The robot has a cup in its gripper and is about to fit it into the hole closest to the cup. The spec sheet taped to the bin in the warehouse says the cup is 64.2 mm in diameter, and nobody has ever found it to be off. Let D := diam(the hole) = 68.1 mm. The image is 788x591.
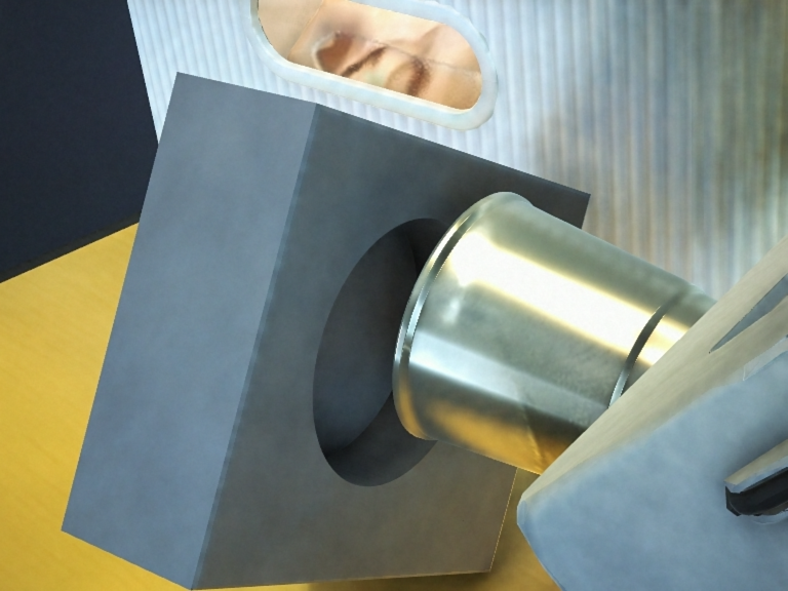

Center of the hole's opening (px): [402, 353]
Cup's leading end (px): [467, 315]
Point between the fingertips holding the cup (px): [657, 424]
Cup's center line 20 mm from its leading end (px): [536, 344]
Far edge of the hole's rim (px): [471, 373]
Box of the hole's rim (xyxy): [313, 218, 481, 486]
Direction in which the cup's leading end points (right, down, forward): [-0.81, -0.34, 0.48]
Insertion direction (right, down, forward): [-0.79, -0.24, 0.56]
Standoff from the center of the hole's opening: 11 mm
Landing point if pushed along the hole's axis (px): [430, 304]
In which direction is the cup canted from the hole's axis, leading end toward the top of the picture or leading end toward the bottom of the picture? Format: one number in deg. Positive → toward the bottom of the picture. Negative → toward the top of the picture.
-5
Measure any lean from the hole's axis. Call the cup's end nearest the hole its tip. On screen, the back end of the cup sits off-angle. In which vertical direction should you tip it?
Up
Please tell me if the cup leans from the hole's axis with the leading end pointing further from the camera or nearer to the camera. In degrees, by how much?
Nearer, 6°
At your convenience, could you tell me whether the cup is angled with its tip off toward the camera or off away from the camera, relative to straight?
Toward
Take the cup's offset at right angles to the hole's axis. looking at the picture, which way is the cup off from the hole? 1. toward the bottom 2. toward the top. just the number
2
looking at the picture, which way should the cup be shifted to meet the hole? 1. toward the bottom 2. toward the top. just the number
1
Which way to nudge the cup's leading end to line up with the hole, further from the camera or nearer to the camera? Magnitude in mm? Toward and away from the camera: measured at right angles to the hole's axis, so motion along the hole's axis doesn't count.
Nearer, 6 mm
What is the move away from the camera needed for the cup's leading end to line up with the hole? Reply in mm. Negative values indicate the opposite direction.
-6
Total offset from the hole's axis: 15 mm
